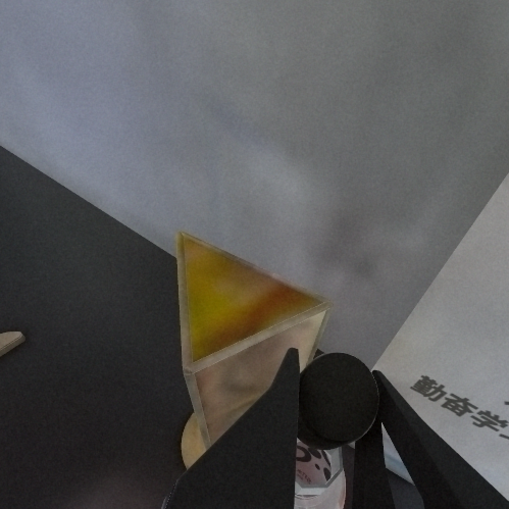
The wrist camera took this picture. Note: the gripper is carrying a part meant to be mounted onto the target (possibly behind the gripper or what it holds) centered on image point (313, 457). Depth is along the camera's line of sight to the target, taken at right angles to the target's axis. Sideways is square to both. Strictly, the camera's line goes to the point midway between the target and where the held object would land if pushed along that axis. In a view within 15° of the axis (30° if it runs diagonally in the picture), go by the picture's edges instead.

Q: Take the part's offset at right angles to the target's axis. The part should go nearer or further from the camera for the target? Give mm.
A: Nearer, 9 mm.
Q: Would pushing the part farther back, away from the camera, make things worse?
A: Yes
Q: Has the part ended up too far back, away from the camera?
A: Yes
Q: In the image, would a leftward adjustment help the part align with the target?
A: No
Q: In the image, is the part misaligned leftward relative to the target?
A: Yes
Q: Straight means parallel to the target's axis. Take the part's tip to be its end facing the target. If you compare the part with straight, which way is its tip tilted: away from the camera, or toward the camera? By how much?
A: Away from the camera, 10 degrees
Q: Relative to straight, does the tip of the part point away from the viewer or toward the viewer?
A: away
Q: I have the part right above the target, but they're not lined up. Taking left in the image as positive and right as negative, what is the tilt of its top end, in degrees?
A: -11°
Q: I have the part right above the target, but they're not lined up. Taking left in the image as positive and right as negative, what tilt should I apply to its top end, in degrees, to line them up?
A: 11°
